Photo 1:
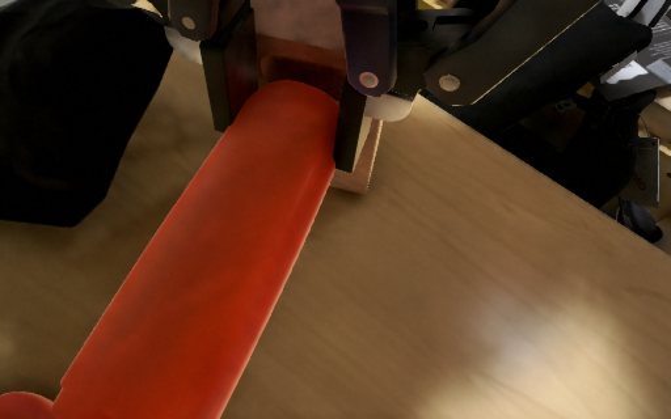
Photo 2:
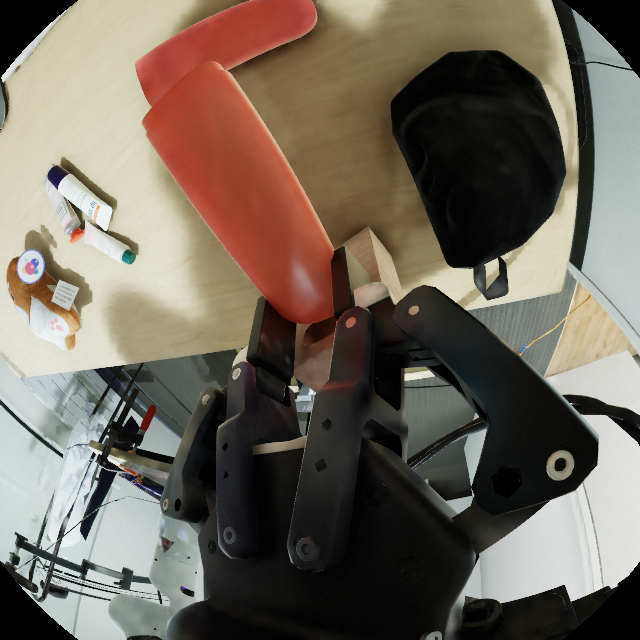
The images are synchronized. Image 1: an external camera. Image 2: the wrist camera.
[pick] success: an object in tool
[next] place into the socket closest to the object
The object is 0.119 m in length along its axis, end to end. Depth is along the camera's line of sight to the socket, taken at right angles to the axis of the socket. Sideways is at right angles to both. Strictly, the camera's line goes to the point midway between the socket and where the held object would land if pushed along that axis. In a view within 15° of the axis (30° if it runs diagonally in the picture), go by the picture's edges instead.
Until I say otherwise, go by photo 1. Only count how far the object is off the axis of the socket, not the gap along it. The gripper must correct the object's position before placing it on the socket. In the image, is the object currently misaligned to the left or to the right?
To the right
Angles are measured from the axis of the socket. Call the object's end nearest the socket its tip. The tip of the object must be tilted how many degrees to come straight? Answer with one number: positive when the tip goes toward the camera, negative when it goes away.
-6°
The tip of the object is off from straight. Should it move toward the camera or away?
away
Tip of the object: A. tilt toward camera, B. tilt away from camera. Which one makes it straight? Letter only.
B
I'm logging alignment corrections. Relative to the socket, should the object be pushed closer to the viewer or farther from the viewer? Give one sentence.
It should be pushed closer to the viewer.
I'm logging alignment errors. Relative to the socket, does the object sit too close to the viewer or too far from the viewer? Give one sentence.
It sits too far from the viewer.
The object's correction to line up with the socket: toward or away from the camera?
Toward
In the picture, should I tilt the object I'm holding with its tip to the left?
Yes
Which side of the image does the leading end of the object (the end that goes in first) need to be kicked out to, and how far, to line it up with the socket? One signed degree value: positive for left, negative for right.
10°
